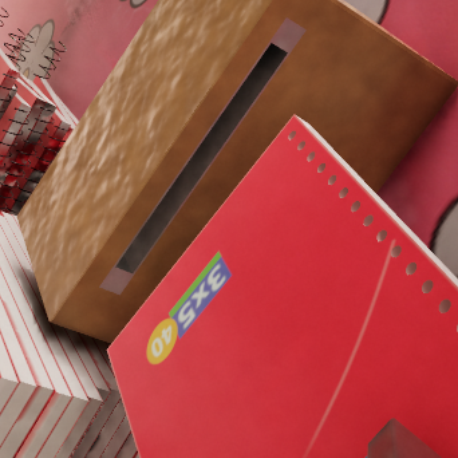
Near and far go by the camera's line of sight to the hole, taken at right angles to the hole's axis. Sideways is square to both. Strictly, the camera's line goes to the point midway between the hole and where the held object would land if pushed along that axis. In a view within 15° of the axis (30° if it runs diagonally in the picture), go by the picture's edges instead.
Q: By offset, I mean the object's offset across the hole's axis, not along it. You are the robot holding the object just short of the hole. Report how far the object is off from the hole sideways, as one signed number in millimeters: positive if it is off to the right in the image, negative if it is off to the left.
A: -10.0 mm
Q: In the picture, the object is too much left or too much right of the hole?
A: Too much left
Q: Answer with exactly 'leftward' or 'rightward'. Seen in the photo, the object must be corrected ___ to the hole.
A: rightward
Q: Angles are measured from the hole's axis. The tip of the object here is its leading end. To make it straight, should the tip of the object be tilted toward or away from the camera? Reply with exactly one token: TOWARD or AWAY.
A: TOWARD
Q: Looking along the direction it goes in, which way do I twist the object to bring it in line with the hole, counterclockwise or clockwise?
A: Twist it 4° counterclockwise.
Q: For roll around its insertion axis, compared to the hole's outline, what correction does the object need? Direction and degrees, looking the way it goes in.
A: Counterclockwise 4°
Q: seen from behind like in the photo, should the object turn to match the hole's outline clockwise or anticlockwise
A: anticlockwise
